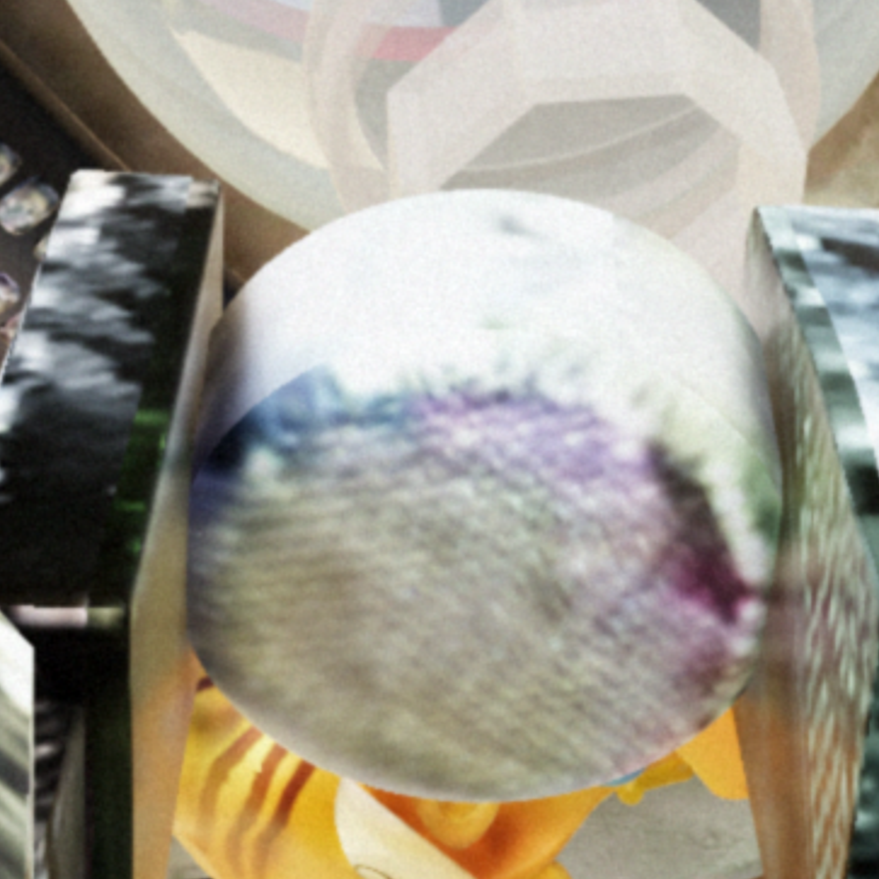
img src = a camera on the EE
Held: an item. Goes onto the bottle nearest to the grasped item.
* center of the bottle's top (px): (603, 238)
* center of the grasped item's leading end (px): (485, 442)
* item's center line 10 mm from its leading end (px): (484, 586)
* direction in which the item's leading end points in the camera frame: [-0.04, -0.59, 0.81]
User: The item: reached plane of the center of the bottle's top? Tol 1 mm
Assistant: no
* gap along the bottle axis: 14 mm
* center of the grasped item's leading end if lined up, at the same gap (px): (651, 431)
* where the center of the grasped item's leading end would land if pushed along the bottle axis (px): (451, 246)
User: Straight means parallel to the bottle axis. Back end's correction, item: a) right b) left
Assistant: a
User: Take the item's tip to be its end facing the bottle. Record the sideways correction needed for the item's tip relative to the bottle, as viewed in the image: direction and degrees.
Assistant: Left, 6°
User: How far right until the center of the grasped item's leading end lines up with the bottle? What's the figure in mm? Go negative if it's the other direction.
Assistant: 8
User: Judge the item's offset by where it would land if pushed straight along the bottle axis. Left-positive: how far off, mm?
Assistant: 8 mm
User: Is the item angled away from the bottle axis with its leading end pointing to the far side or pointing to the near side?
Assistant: far side
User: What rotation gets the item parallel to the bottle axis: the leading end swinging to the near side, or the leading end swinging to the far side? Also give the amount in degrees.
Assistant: near side, 10 degrees
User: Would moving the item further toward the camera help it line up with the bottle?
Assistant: No
